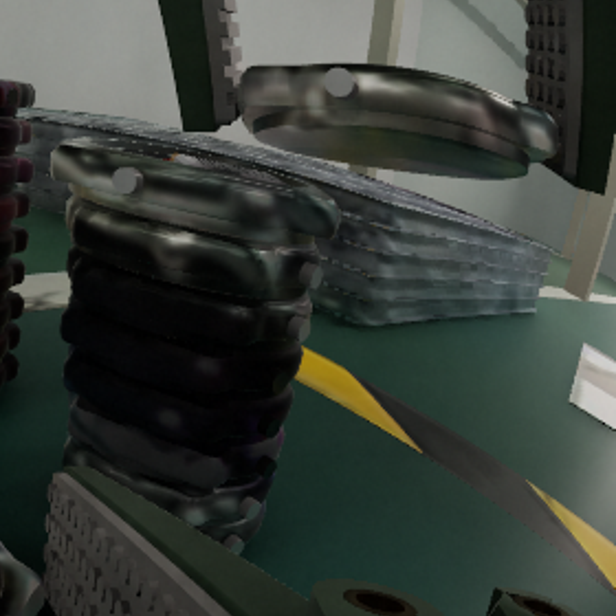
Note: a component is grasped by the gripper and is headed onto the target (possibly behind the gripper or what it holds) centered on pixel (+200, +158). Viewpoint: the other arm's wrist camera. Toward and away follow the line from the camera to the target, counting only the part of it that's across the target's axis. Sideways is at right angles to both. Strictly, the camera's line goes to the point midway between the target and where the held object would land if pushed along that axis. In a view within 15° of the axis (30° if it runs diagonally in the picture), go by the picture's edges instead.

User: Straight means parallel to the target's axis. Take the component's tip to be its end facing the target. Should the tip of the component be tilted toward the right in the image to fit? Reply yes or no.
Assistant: no
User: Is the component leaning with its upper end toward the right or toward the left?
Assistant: Its upper end is leaning toward the left.
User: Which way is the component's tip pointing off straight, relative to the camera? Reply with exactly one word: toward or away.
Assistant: toward
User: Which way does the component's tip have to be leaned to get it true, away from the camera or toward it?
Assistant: Away
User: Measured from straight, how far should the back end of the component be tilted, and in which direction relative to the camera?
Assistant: 9°, toward the camera
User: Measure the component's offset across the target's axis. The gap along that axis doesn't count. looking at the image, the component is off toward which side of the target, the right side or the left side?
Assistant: the right side
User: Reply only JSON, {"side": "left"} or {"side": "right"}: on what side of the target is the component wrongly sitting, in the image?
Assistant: {"side": "right"}
